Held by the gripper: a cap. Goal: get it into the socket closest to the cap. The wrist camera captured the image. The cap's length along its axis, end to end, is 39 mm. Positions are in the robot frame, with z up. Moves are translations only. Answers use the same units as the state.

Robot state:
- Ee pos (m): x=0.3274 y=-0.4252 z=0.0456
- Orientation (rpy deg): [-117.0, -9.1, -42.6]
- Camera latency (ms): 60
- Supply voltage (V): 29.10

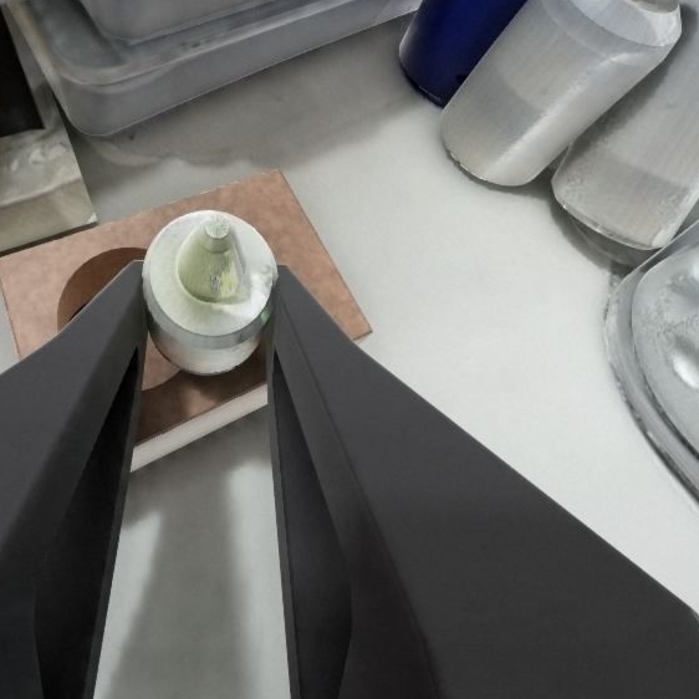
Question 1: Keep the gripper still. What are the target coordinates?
x=0.3274 y=-0.4252 z=0.0456
